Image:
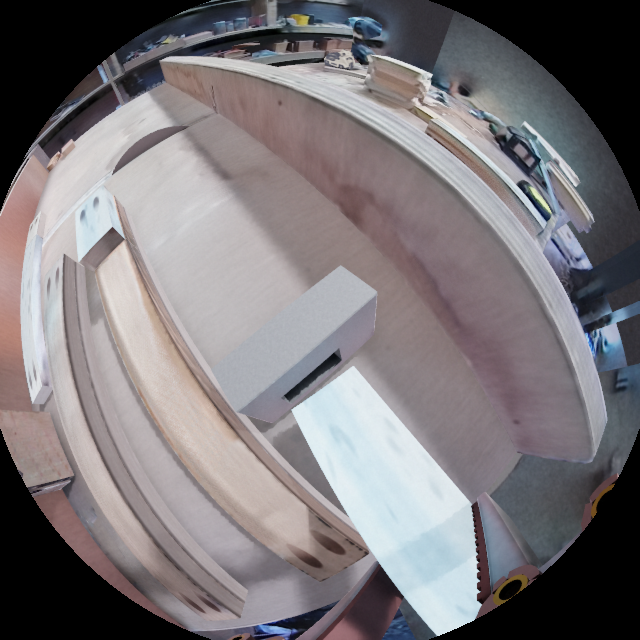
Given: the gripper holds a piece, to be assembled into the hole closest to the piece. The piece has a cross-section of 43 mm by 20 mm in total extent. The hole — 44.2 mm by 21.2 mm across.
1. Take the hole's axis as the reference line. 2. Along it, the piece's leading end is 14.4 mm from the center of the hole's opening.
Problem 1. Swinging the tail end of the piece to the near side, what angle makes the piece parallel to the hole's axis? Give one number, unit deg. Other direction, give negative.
-20

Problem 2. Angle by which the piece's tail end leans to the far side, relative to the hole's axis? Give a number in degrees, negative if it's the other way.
-20

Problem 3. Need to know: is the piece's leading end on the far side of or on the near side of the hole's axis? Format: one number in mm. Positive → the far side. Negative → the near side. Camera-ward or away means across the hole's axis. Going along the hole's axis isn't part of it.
-0.3

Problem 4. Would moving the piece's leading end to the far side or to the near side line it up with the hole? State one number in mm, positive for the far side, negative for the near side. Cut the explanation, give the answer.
0.3

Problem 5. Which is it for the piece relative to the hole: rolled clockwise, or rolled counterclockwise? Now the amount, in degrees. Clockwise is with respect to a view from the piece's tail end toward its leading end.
4° counterclockwise
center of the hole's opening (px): (313, 378)
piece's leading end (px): (328, 395)
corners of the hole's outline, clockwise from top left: (280, 398), (339, 347), (341, 360), (291, 404)
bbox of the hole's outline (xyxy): [280, 347, 341, 404]
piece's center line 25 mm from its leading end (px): (350, 427)
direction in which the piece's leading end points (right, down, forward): [-0.43, -0.49, 0.76]
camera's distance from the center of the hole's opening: 14.2 cm
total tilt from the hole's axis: 22°
